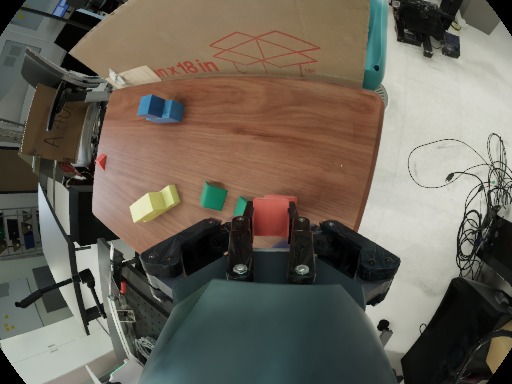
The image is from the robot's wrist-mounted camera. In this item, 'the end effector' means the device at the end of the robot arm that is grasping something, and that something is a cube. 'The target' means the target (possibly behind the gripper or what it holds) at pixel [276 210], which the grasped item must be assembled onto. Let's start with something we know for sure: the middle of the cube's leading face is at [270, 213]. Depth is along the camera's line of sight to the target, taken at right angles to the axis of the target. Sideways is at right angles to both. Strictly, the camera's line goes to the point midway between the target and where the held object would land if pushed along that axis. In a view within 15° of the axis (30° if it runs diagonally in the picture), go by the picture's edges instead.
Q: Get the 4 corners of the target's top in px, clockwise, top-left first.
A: [264, 195], [291, 198], [288, 227], [261, 222]
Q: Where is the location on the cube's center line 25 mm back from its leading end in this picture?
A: [271, 217]
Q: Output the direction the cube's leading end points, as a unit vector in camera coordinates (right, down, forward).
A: [0.06, -0.03, 1.00]
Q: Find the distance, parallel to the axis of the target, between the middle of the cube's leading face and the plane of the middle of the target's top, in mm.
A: Hard to tell from this far: probably 16 to 38 mm. A closer look would settle it.
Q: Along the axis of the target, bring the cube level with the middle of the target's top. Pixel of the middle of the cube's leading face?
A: [277, 210]
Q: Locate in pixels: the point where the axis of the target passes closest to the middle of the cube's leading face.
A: [268, 213]
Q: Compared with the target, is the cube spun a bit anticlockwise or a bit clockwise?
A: anticlockwise
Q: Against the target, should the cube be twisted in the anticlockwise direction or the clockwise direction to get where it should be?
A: clockwise
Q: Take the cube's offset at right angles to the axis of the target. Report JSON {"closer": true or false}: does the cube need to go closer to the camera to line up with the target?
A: {"closer": false}
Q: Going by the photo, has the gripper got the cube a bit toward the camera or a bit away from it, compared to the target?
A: A bit toward the camera, 1.8 mm.
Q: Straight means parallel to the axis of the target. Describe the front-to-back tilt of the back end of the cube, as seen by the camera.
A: Leaning toward the camera
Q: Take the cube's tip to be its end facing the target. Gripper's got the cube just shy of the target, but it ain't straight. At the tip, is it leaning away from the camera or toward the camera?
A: Away
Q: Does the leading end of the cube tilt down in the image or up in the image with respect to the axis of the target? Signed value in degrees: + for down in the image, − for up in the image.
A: -7
